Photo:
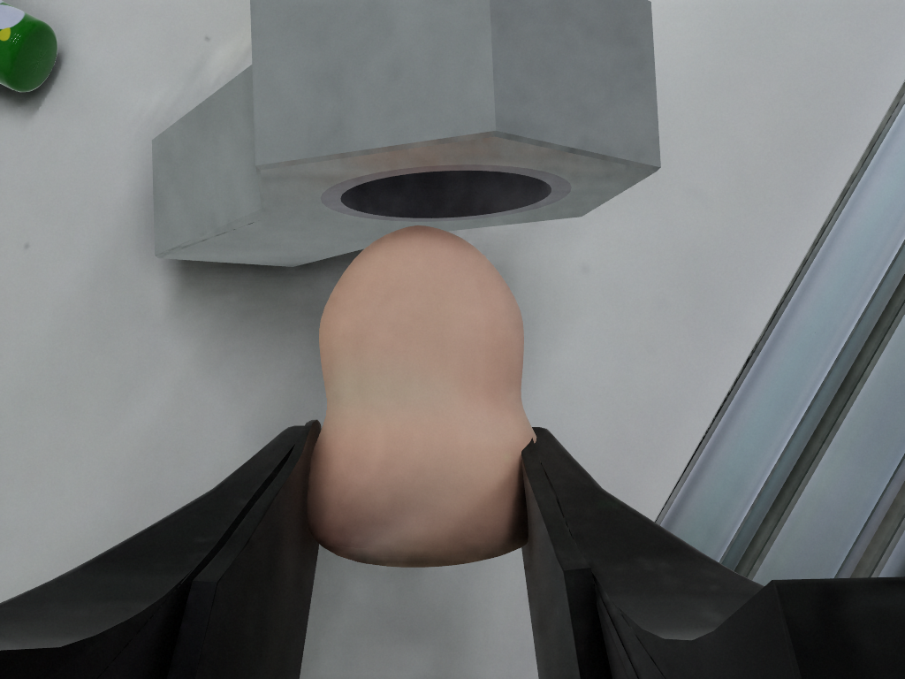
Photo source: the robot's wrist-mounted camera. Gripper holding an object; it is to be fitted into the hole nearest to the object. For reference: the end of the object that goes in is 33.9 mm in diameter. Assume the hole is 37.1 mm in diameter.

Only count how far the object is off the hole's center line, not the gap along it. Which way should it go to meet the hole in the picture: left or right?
Right
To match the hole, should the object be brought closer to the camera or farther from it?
Farther
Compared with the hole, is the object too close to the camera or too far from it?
Too close
